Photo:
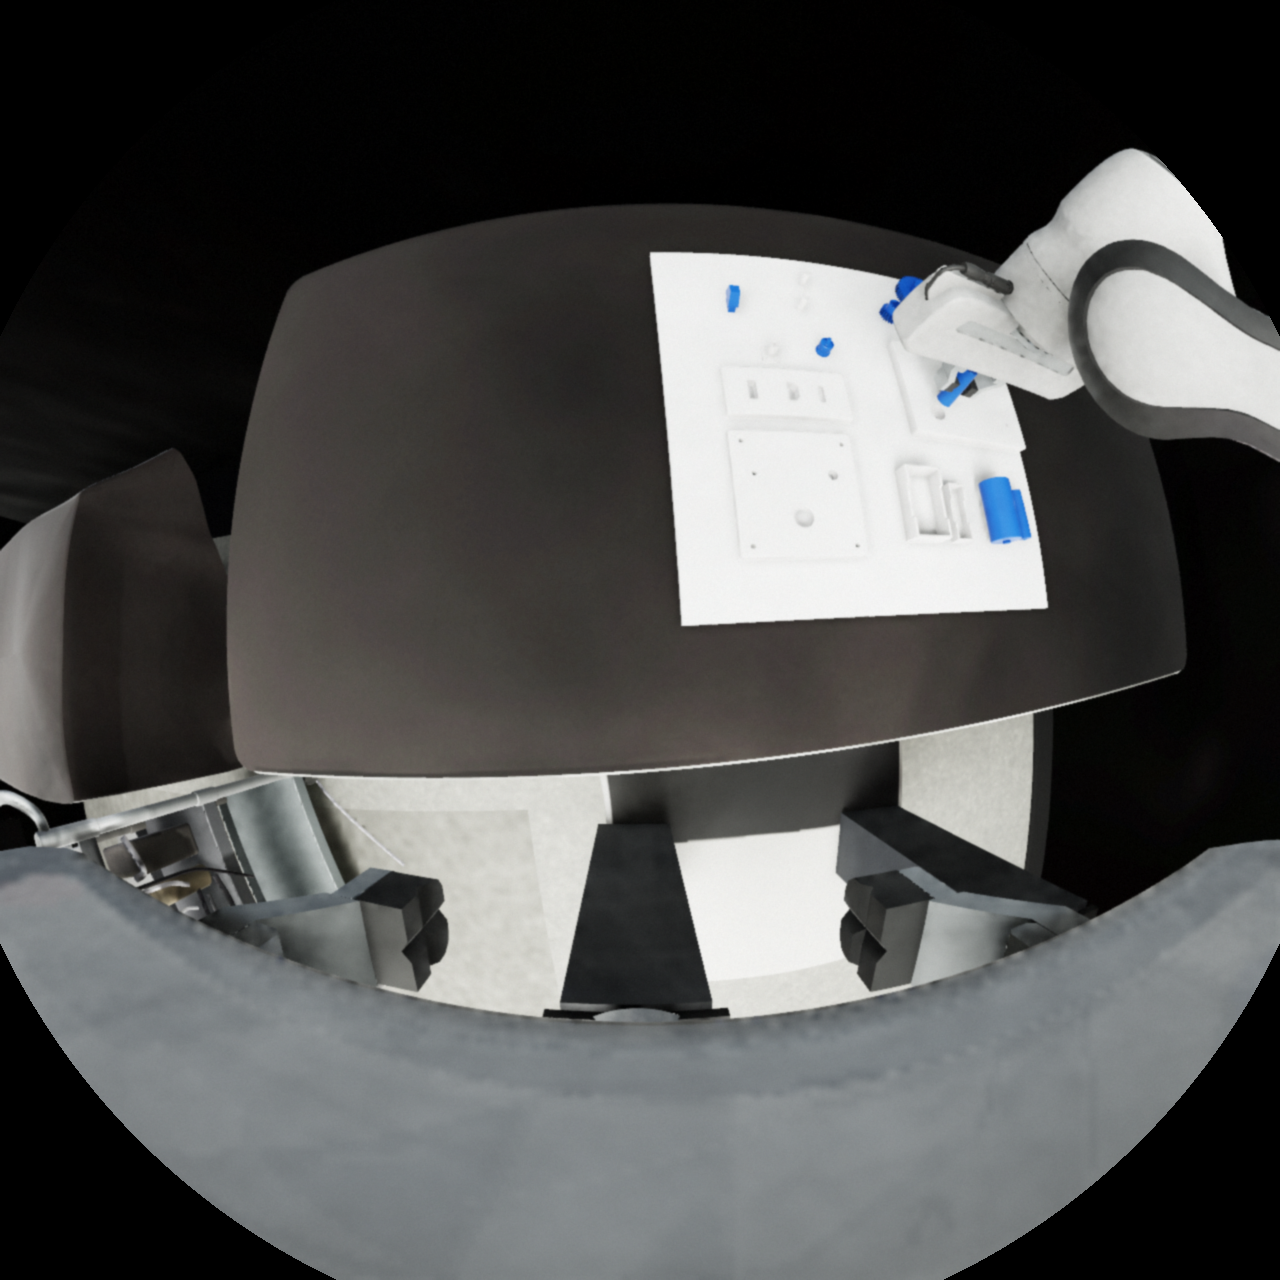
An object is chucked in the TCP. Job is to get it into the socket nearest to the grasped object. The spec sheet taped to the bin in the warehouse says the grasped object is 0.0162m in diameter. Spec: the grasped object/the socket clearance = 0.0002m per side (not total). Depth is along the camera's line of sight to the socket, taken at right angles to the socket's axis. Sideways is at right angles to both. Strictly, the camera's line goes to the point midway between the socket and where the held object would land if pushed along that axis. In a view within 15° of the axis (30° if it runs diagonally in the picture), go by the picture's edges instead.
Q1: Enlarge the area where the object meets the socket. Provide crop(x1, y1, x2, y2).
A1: crop(910, 350, 1010, 450)
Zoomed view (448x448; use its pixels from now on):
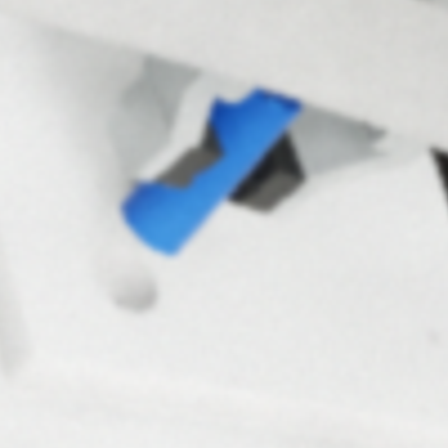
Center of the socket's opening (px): (126, 276)
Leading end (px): (150, 227)
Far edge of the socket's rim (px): (145, 260)
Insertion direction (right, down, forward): [-0.02, 0.05, 1.00]
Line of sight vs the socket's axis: 46.6°
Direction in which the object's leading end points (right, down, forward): [-0.08, 0.27, 0.96]
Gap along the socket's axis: 10.8 mm
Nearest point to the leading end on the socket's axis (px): (152, 255)
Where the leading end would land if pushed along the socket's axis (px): (125, 249)
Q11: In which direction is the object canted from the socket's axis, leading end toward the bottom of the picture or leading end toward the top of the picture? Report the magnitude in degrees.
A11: Down, 7.2°
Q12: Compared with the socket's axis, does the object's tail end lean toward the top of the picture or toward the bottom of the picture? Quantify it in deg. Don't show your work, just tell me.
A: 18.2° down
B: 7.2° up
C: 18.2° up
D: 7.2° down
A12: B
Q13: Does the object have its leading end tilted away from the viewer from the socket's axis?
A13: No
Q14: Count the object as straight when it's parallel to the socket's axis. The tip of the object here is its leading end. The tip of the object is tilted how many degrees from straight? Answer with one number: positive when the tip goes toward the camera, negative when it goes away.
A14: +11.3°
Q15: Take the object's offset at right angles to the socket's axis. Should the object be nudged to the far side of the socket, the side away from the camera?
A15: No
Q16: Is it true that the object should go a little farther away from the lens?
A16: No
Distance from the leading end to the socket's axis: 7.3 mm
